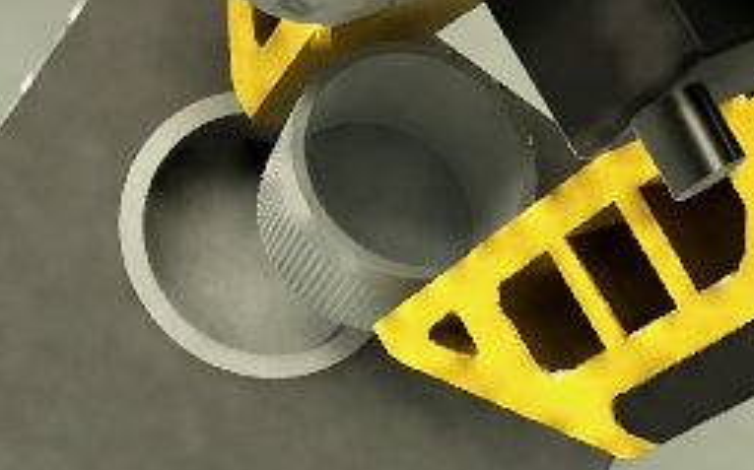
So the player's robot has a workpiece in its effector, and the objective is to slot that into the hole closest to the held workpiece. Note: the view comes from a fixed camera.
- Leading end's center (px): (370, 223)
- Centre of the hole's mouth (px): (267, 233)
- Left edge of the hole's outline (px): (142, 221)
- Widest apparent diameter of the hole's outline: 253 px
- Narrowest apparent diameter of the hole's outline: 233 px
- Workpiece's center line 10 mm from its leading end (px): (392, 192)
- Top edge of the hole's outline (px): (270, 112)
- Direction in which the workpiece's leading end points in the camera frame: [-0.35, 0.24, 0.91]
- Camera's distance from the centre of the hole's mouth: 21.4 cm
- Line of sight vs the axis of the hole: 19°
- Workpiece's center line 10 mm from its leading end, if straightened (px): (397, 204)
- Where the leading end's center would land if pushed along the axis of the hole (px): (347, 240)
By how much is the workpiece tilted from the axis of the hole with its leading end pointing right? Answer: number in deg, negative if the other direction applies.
+3
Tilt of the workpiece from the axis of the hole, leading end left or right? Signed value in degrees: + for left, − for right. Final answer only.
-3
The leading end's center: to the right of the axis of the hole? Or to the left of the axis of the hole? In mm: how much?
9.8 mm right
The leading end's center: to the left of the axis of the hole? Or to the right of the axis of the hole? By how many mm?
9.8 mm right
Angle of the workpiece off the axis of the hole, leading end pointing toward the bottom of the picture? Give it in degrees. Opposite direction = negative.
+8
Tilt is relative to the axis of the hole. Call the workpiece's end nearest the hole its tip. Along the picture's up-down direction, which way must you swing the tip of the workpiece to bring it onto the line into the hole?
Upward
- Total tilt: 8°
